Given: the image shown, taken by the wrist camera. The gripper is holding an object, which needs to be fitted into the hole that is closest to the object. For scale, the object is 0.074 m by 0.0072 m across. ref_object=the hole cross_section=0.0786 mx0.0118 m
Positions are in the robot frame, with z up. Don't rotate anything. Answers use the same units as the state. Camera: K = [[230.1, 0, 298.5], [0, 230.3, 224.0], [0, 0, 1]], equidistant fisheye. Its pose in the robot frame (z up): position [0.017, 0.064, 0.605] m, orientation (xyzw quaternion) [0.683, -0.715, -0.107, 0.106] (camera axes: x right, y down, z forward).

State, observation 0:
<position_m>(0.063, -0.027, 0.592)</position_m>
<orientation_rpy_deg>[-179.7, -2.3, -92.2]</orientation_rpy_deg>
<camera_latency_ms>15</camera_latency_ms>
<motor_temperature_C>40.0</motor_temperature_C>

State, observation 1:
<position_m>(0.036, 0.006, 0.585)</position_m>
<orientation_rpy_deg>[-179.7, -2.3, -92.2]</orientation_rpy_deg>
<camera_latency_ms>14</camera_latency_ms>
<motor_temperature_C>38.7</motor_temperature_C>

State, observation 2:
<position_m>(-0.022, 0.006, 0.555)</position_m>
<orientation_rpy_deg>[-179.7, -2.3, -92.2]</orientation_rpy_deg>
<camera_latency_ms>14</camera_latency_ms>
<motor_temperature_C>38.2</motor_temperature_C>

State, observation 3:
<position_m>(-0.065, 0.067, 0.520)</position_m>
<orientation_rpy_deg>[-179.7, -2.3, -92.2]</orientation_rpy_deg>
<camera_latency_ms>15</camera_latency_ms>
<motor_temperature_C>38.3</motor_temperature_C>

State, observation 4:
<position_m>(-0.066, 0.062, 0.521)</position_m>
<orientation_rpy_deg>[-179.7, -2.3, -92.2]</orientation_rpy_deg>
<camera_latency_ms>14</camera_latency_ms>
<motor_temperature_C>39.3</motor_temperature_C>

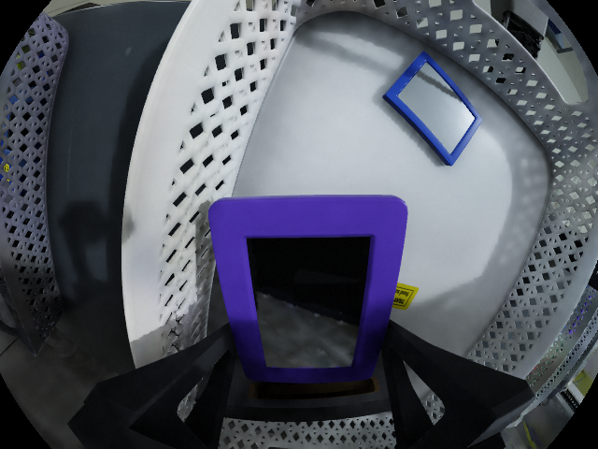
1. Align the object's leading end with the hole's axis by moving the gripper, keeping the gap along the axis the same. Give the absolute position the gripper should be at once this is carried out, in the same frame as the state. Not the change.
(-0.066, 0.059, 0.519)
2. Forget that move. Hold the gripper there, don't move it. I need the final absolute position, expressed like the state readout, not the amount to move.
(-0.066, 0.062, 0.521)
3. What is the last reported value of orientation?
[-179.7, -2.3, -92.2]
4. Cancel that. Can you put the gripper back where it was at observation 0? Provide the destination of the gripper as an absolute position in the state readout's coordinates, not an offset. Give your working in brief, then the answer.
Now at (-0.066, 0.062, 0.521)
Move by (0.129, -0.089, 0.071)
x: -0.066 + 0.129 = 0.063
y: 0.062 - 0.089 = -0.027
z: 0.521 + 0.071 = 0.592
=> (0.063, -0.027, 0.592)
